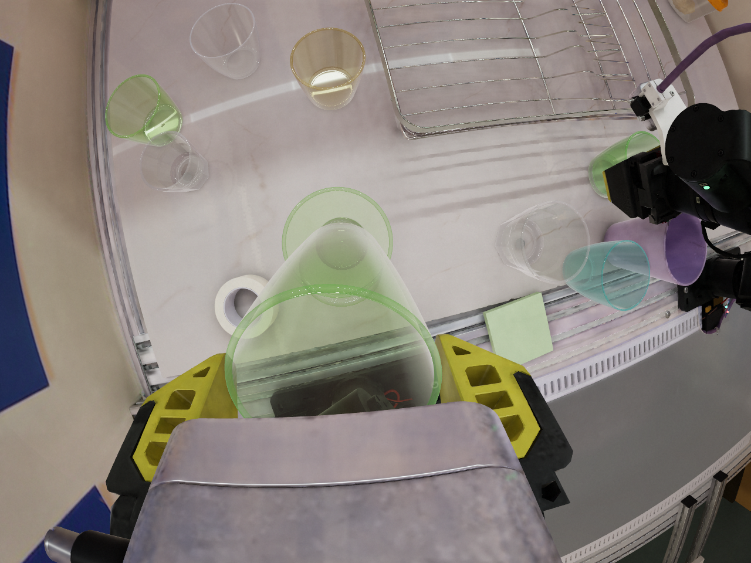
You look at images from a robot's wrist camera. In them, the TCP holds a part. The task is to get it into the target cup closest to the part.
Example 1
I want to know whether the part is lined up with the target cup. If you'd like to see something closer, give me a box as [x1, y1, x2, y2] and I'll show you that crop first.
[190, 130, 510, 450]
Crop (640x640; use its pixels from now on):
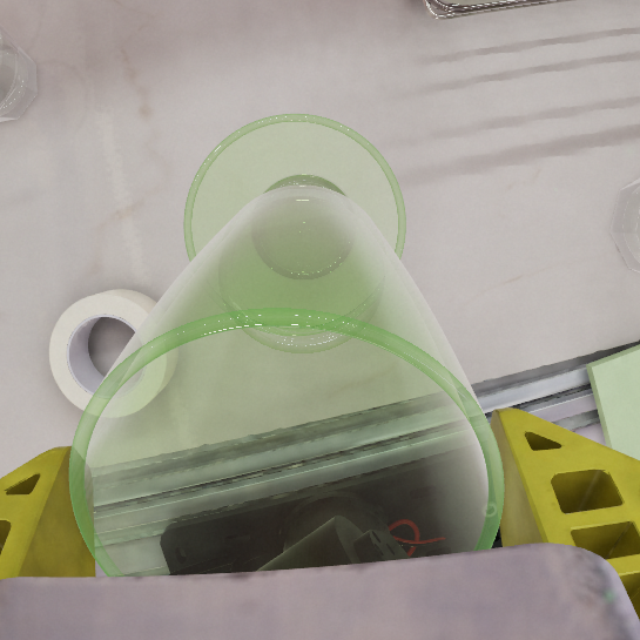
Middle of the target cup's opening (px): [294, 224]
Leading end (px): [302, 266]
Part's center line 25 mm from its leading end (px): [300, 291]
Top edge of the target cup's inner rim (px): [294, 119]
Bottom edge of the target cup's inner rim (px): [294, 329]
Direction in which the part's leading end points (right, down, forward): [-0.06, -0.38, 0.92]
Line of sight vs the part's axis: 19°

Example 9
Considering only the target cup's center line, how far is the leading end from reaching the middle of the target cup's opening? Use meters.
Unclear from nearly end-on: roughly 0.002 to 0.031 m. A side view would settle it.
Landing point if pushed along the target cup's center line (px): [303, 265]

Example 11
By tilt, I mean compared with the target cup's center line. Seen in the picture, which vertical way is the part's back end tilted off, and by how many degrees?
Down, 17°

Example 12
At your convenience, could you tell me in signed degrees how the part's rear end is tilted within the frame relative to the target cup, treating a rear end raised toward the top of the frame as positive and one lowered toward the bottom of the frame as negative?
-17°

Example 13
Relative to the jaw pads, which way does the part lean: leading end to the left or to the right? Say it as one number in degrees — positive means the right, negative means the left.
0

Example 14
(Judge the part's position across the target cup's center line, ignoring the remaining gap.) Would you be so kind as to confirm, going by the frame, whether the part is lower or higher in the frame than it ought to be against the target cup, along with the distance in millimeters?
Lower, 15 mm

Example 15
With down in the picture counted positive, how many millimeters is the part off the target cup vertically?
15 mm
